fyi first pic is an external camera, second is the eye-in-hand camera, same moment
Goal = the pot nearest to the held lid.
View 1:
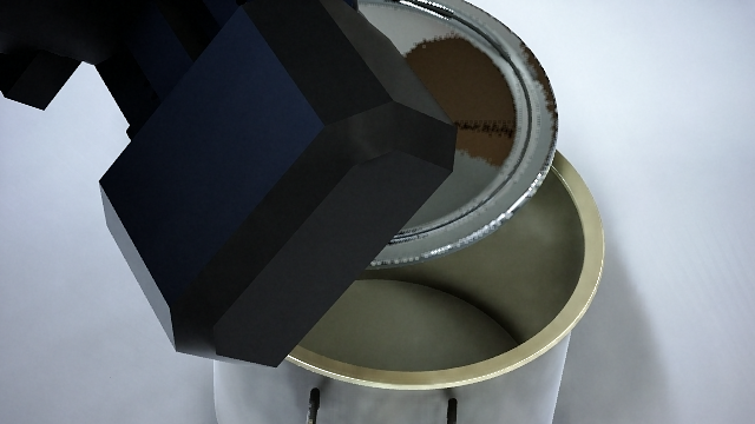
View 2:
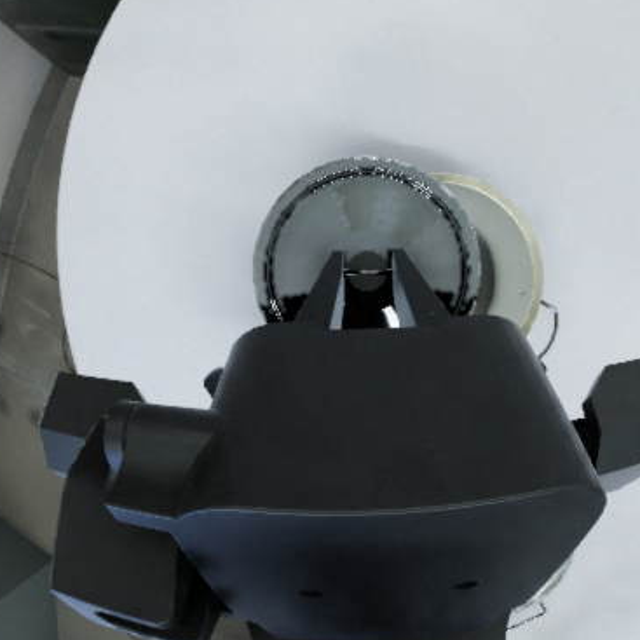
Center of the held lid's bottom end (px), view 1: [355, 115]
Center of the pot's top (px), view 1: [399, 223]
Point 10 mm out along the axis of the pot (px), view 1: [402, 194]
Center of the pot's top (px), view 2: [442, 280]
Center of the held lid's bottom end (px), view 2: [367, 270]
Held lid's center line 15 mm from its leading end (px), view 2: [368, 272]
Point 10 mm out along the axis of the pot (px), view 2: [446, 280]
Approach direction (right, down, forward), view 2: [0.08, 0.15, 0.99]
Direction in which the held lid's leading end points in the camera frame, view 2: [0.05, 0.09, 0.99]
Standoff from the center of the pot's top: 5 mm
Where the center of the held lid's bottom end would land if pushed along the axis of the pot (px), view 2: [367, 271]
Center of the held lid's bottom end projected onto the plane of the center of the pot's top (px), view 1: [354, 129]
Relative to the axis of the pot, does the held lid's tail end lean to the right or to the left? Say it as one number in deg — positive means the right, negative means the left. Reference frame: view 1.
-2
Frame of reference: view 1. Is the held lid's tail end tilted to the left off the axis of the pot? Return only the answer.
Yes
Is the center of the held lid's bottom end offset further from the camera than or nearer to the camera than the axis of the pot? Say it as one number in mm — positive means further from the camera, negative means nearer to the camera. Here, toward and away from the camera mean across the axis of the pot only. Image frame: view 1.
31
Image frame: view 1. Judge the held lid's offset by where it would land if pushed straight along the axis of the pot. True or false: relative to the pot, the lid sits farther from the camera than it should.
True
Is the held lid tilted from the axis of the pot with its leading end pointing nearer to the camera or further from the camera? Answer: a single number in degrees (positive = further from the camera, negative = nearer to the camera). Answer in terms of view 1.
3
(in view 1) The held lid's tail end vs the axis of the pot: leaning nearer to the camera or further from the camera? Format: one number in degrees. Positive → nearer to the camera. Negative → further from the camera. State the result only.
3
